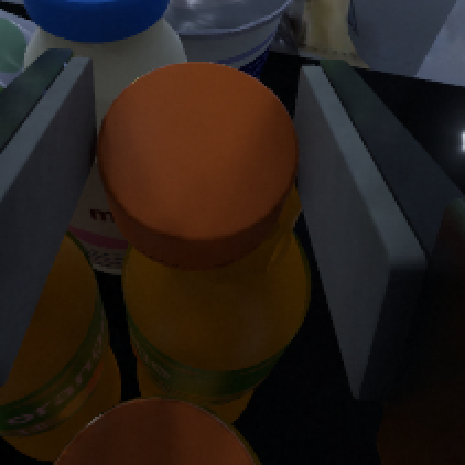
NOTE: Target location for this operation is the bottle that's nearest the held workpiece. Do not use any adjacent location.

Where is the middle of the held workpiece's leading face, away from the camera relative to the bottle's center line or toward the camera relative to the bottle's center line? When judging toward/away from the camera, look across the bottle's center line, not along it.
Toward
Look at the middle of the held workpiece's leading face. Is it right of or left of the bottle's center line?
Left
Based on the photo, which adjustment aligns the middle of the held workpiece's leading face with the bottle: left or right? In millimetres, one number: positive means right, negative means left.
+7.4
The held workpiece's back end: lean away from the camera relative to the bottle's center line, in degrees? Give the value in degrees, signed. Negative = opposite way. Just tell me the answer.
-10
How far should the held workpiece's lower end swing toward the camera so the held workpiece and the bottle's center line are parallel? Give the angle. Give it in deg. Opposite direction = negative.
+10
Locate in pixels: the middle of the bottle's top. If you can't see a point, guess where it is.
(233, 192)
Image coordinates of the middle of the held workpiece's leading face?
(195, 184)
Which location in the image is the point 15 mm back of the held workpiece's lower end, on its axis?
(197, 149)
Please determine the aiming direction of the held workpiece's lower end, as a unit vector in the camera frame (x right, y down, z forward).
[-0.03, 0.44, 0.90]
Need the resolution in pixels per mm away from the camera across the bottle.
4.3
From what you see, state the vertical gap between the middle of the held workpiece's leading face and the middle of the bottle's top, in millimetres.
5.1 mm
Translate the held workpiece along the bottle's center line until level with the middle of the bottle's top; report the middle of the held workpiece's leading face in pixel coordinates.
(194, 198)
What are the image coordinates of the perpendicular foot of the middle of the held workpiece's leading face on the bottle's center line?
(236, 177)
